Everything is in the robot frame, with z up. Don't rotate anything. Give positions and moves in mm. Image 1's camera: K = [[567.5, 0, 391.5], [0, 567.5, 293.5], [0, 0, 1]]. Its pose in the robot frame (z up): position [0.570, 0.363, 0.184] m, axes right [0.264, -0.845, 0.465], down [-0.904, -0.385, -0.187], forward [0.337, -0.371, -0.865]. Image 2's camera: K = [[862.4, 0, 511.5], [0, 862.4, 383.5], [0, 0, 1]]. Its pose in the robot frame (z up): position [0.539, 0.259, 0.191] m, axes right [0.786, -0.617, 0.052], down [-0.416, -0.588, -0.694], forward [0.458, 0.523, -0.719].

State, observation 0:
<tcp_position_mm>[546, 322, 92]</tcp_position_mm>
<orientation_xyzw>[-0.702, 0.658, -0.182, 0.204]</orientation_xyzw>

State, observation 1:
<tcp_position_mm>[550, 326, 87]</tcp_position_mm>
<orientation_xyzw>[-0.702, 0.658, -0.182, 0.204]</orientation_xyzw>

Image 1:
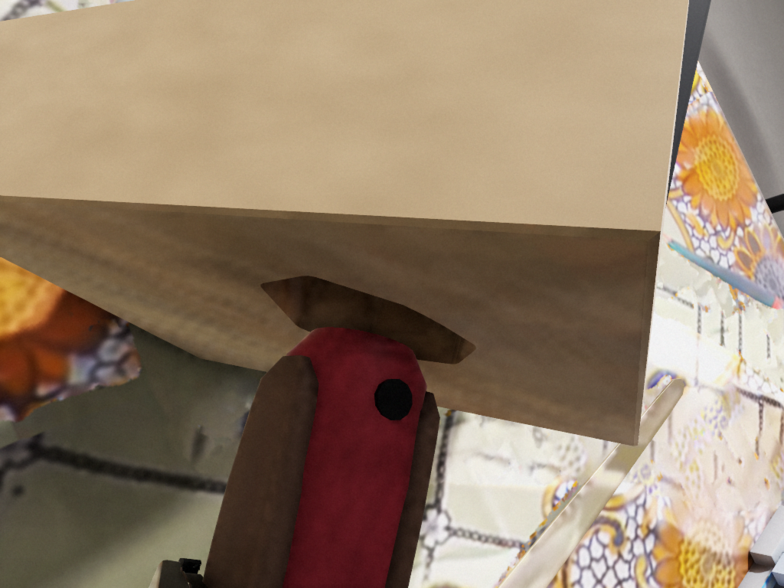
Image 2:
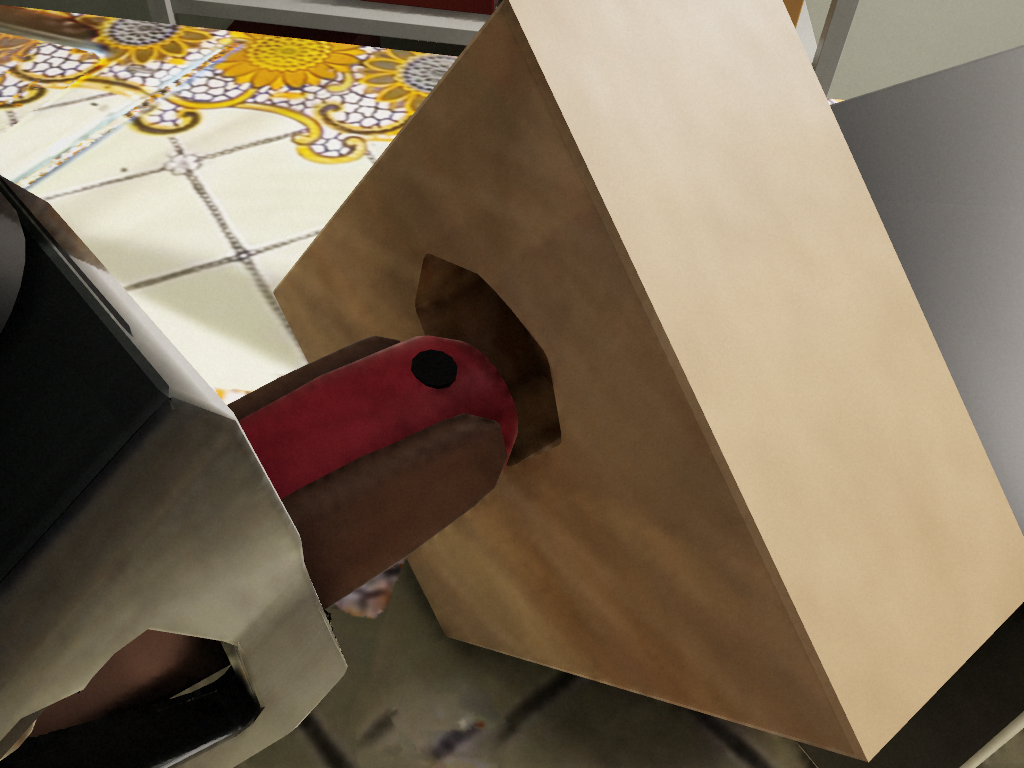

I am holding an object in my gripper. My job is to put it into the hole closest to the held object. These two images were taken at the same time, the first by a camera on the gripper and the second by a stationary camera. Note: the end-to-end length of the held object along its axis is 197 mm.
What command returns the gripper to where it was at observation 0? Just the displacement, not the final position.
[-4, -4, 5]
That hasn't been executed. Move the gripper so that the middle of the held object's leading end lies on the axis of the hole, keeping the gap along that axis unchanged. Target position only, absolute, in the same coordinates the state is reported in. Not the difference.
[550, 328, 91]
